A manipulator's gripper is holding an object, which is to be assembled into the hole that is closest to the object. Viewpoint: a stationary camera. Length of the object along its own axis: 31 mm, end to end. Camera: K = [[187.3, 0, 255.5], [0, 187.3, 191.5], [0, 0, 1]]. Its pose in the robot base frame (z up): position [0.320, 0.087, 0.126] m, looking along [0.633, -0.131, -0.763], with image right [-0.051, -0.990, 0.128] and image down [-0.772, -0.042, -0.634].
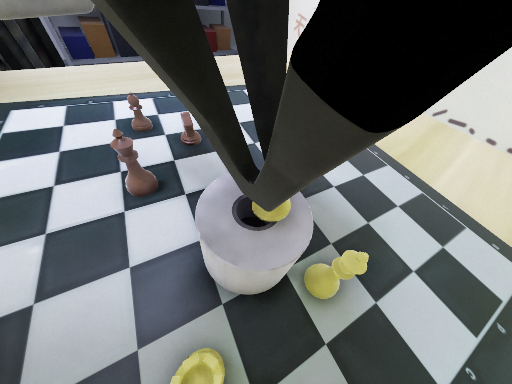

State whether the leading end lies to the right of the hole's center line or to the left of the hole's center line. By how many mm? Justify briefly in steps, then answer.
Leading end at (270, 206), hole at (256, 210)
Gap along the axis ≈ 1.5 mm
Pushed straight in, it lands at (270, 208)
Its miss has a component of 13.0 px right
Scale that way ≈ 2.25 px/mm
Offset = 13.0 / 2.25 = 5.8 mm
=> 5.8 mm right

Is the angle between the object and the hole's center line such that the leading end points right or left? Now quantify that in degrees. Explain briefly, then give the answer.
Leading end at (270, 206)
10 mm back along its center line: (273, 193)
If it were straight, that would be at (275, 192)
The difference has a component of 2.0 px left
At about 2.5 px/mm, that's 2.0 / 2.5 = 0.8 mm
Its tail end leans asin(0.8 / 10) = 5° that way, so its leading end points right
=> 5 deg right

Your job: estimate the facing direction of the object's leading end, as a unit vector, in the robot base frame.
[0.06, -0.10, -0.99]

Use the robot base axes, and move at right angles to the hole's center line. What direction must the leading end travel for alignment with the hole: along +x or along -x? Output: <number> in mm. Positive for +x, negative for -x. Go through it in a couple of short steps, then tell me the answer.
Move right ≈ -5.8 mm, along [-0.30, -0.95, 0.00]
Move to the far side ≈ -3.1 mm, along [0.95, -0.30, 0.00]
x: -5.8 × -0.3 + -3.1 × 0.95 = -1.2 mm
=> -1.2

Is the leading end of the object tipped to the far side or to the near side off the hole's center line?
Far side

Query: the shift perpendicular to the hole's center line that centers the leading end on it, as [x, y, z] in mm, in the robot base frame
[-1.2, 6.4, 0.0]

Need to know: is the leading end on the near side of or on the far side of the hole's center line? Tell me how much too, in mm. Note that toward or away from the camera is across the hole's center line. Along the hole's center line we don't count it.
3.1 mm to the far side

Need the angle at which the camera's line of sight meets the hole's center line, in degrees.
35

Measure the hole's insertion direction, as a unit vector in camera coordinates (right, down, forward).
[-0.13, 0.63, 0.76]

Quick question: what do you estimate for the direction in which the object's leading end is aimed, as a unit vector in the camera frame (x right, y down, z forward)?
[-0.03, 0.59, 0.81]

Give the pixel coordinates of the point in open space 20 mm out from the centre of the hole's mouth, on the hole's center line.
(263, 178)
